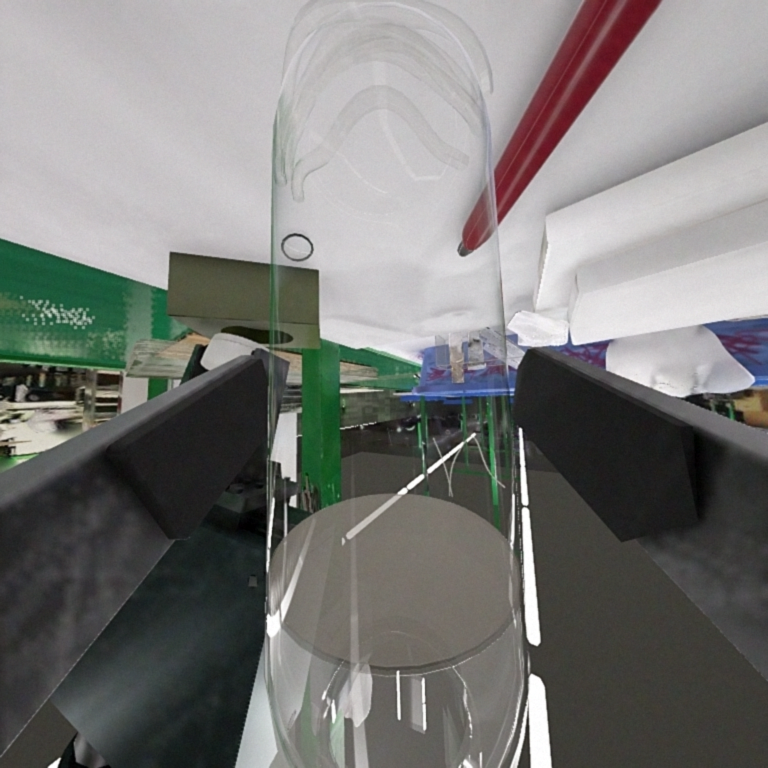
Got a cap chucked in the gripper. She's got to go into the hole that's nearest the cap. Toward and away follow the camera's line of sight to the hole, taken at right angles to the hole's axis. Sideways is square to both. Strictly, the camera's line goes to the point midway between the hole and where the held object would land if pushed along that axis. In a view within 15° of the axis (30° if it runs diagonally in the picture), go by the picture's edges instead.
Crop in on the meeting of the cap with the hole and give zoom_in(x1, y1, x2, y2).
zoom_in(160, 260, 330, 430)
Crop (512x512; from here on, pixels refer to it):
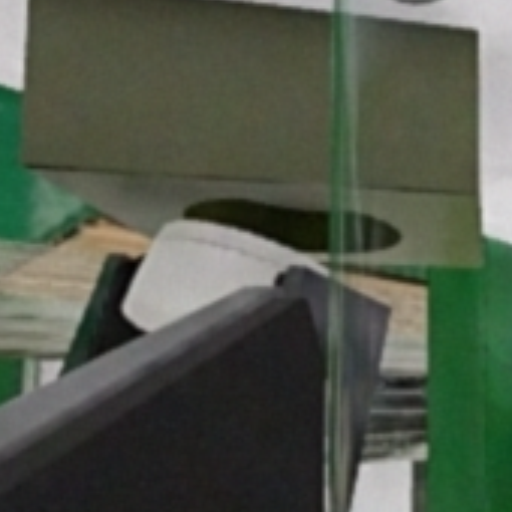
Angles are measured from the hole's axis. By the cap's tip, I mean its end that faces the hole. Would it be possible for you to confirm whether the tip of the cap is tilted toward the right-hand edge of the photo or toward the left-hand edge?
It is tilted toward the right-hand edge.
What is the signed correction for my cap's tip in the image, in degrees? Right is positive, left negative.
-18.4°
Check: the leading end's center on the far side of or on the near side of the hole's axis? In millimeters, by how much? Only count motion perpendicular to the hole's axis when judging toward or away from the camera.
Can't tell exactly from this view: somewhere between 10.0 mm to the near side and 2.0 mm to the far side. A closer look or another angle would help.
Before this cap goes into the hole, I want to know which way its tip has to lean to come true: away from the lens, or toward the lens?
Toward the lens
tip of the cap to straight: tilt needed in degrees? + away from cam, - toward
-5.8°
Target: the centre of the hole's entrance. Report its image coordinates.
(299, 229)
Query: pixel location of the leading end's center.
(266, 270)
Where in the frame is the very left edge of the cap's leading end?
(162, 233)
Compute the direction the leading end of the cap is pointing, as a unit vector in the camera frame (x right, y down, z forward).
[0.20, -0.93, 0.32]
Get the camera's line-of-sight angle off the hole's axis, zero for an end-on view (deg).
74.7 deg
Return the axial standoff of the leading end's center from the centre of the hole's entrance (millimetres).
10.3 mm
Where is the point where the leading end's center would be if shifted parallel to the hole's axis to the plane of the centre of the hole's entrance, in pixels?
(267, 223)
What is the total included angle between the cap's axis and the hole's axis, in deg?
19.3 deg
